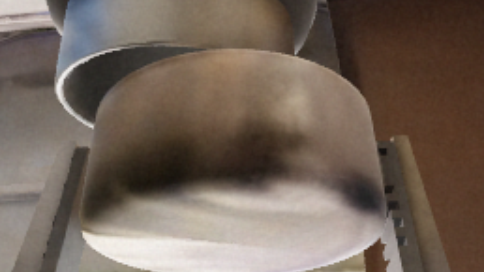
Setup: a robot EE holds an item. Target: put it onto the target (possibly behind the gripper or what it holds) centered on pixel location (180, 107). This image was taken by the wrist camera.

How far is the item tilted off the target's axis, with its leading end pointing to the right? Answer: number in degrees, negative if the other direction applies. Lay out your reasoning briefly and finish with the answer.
Leading end at (236, 138)
20 mm back along its center line: (236, 212)
If it were straight, that would be at (235, 215)
The difference has a component of 0.3 px to the left
At about 4.22 px/mm, that's 0.3 / 4.22 = 0.1 mm
Its back end leans asin(0.1 / 20) = 0° that way
Answer: 0
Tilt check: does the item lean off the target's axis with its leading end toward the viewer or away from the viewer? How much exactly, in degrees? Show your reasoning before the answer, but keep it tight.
If it were straight, the item would be seen about 68° from end-on
It's seen about 59° from end-on
Its back end leans 68 - 59 = 9° toward the viewer, so its leading end points away from the viewer
Answer: Away, 9°
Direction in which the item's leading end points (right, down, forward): [-0.04, -0.86, 0.51]
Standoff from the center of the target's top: 7.3 mm
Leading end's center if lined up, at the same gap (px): (178, 134)
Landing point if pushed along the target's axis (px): (236, 112)
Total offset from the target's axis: 14.4 mm
